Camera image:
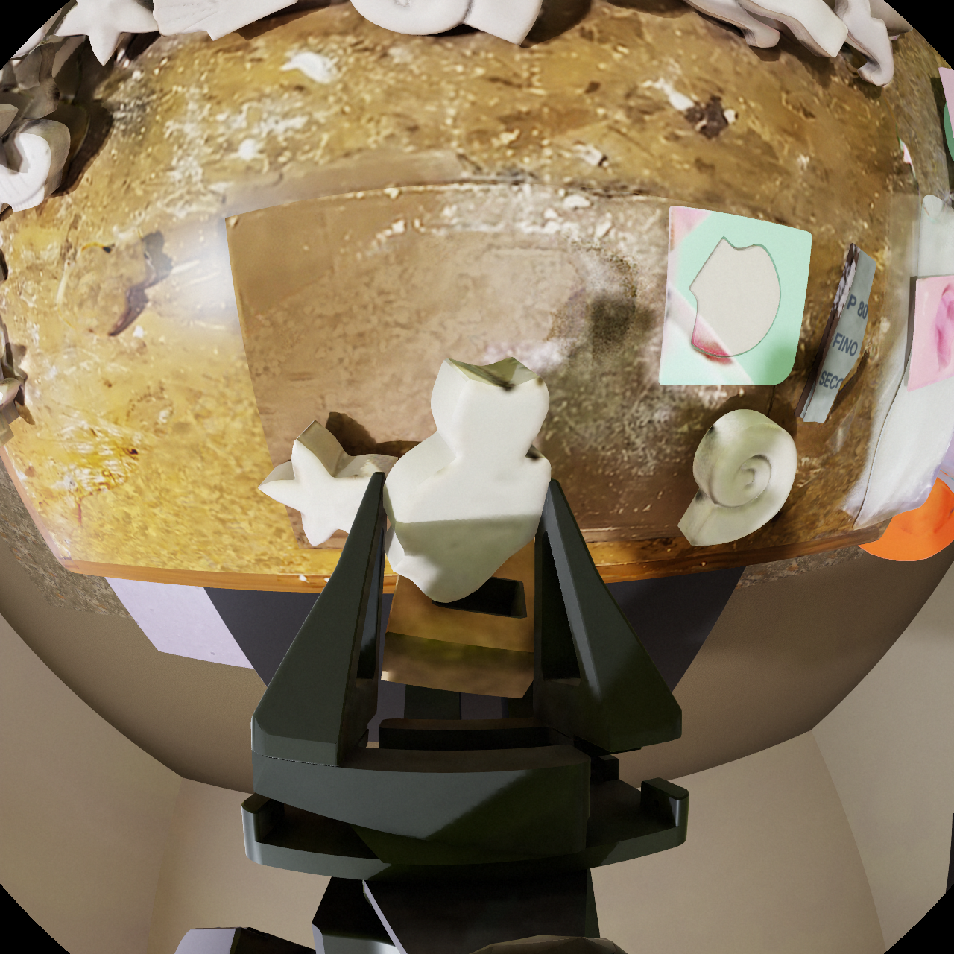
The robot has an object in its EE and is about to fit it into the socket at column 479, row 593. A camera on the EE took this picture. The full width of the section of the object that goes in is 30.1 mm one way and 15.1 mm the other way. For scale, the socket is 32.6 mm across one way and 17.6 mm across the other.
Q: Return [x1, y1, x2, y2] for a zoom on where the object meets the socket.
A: [210, 270, 670, 730]
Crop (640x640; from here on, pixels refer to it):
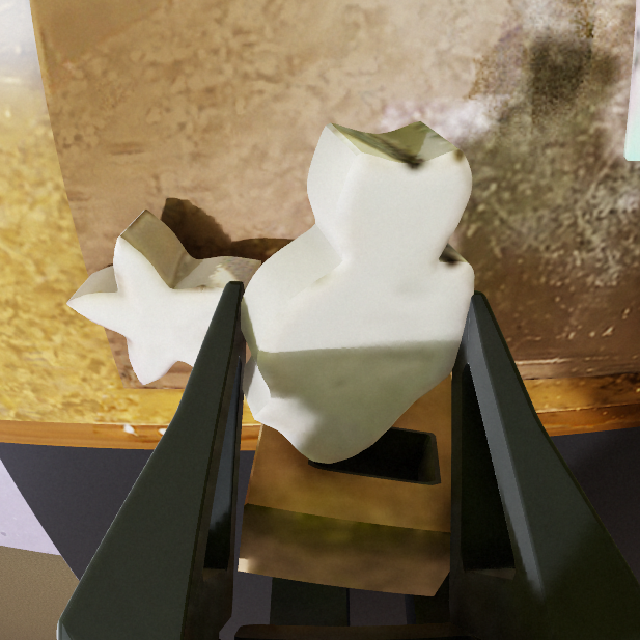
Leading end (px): x=323, y=442
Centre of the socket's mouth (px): x=374, y=449
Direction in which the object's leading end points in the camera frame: [-0.22, 0.81, 0.55]
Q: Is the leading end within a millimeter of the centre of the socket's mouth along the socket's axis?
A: No
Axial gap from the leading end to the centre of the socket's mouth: 4.0 mm
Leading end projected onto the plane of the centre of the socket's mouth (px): x=321, y=452
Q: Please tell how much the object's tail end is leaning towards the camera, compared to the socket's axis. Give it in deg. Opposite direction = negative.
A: 1.4
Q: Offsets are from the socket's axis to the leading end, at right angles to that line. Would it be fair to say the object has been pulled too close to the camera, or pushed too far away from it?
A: pulled
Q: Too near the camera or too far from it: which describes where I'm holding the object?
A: Too near the camera.
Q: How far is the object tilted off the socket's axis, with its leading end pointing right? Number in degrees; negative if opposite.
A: -0.8
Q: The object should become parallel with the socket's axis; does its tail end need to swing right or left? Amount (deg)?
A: Left, 0.8°
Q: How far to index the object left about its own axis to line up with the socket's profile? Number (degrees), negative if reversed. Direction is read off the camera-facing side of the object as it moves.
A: 24.6
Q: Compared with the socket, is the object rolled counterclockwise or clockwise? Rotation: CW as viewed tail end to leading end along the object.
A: Counterclockwise
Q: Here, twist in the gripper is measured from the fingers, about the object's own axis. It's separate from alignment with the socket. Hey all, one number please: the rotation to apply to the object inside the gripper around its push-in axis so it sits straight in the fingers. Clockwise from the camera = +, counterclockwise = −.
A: 19.5°
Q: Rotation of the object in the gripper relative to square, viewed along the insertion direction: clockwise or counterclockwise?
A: Counterclockwise
